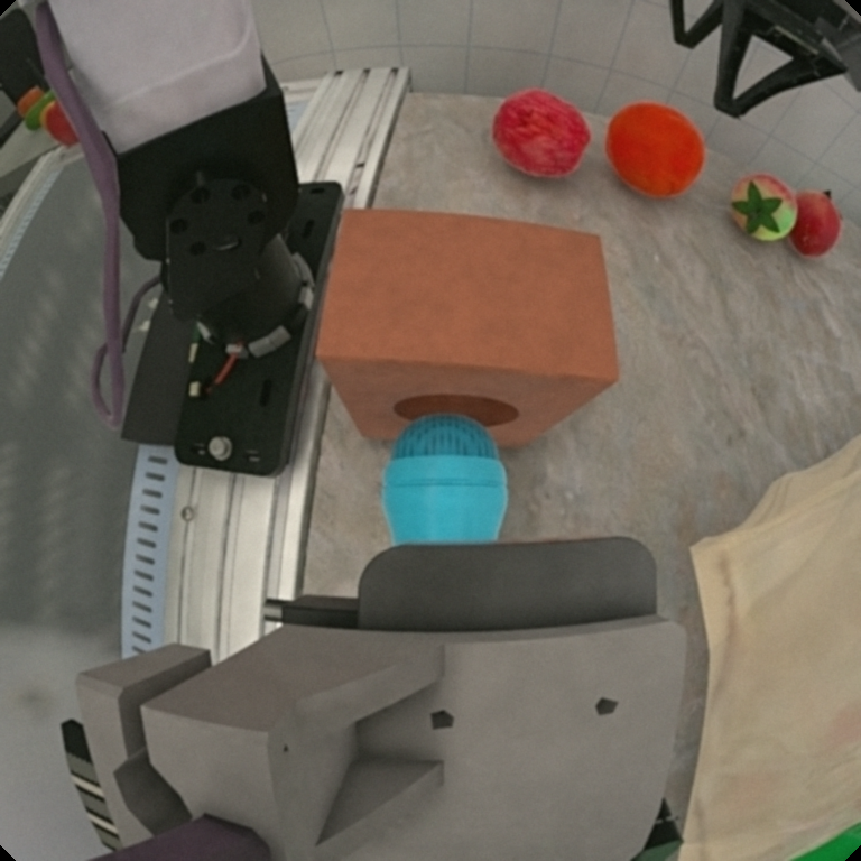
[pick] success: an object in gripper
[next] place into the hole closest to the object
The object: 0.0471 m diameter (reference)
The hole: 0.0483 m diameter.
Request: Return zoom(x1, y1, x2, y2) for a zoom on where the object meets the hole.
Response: zoom(340, 320, 580, 560)
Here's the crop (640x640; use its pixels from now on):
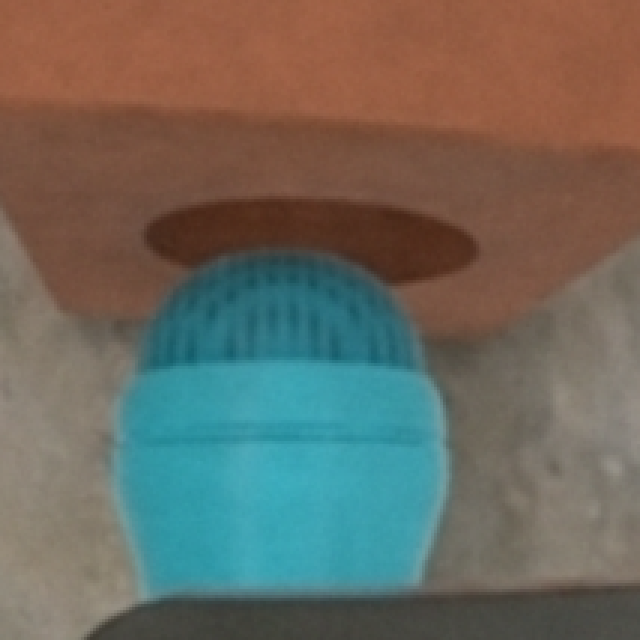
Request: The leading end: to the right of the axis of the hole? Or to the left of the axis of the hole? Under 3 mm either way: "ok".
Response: Left
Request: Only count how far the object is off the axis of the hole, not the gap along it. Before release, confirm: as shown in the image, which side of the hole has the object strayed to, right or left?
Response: Left
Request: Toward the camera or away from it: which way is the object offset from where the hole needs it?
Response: Away
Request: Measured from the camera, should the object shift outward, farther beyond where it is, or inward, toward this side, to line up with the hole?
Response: Inward
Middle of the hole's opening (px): (310, 249)
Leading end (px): (279, 257)
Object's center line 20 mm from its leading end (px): (279, 392)
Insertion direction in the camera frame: [0.06, -0.97, 0.22]
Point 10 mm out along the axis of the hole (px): (307, 317)
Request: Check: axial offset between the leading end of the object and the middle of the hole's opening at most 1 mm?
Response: Yes
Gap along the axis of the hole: 0 mm
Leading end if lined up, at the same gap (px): (310, 251)
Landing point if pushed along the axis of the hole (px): (279, 255)
